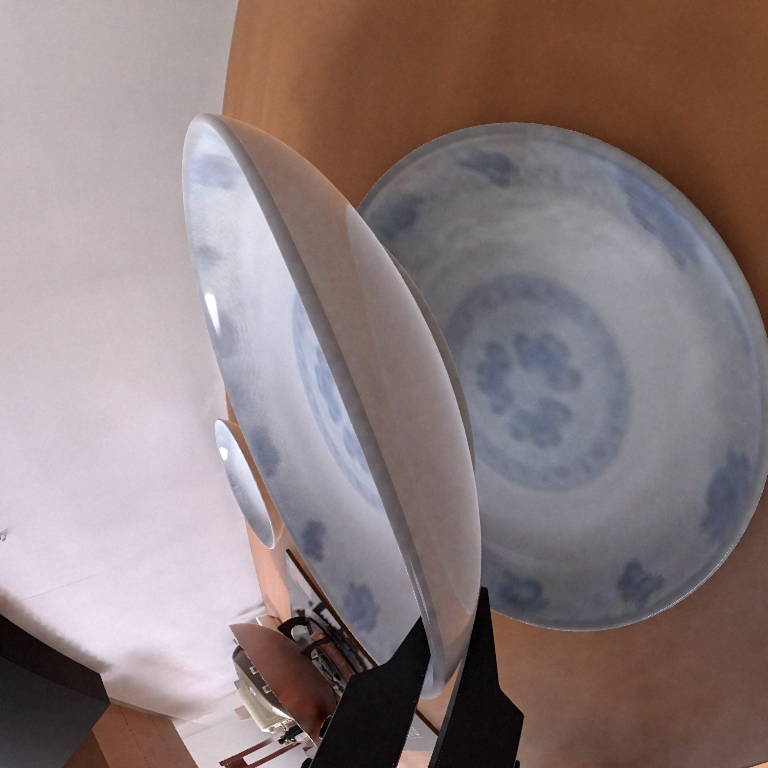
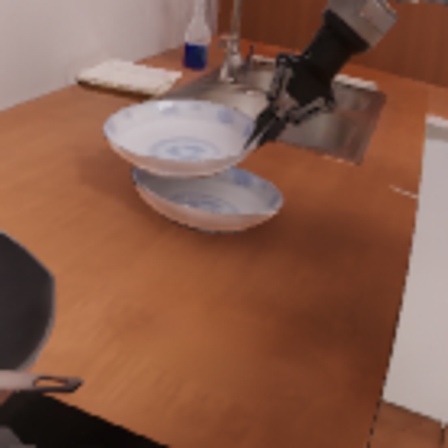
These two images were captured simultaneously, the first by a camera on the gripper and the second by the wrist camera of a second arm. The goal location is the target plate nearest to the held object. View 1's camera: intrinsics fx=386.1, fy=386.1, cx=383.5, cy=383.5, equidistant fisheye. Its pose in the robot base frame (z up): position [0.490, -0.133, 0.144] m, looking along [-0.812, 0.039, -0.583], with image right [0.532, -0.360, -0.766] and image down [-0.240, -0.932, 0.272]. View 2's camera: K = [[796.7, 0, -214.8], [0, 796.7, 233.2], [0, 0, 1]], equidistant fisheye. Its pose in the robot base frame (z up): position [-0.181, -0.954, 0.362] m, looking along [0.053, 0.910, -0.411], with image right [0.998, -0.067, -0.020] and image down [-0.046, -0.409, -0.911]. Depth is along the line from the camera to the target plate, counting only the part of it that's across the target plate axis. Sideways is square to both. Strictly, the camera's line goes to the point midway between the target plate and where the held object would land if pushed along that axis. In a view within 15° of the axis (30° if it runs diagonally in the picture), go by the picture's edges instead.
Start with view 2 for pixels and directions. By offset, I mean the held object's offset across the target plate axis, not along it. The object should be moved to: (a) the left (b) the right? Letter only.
b
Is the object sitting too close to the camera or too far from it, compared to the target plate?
Too far
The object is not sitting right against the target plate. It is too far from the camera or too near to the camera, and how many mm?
Too far from the camera, by 5 mm.
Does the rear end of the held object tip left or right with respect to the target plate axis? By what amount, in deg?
left, 7 degrees
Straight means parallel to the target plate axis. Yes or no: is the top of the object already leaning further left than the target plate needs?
yes
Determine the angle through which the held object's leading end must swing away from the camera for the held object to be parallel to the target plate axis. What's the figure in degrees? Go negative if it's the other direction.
-7
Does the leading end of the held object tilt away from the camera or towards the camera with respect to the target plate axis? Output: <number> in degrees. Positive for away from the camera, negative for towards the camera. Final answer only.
7
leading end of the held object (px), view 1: (358, 389)
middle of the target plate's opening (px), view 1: (473, 417)
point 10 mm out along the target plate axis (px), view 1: (456, 426)
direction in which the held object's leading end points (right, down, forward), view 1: [0.84, -0.34, 0.43]
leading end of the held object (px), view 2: (182, 157)
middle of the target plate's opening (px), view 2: (207, 182)
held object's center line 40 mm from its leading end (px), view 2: (182, 128)
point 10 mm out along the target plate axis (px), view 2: (208, 175)
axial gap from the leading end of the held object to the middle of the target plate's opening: 24 mm
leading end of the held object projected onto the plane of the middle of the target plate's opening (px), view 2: (179, 176)
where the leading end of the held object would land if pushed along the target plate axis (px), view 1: (404, 373)
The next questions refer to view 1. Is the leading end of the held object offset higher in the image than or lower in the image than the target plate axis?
higher
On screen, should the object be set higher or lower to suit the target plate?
lower
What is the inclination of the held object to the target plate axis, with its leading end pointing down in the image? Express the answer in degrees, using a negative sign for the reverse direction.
-1
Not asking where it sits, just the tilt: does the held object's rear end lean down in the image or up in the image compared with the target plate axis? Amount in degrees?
down, 1 degree
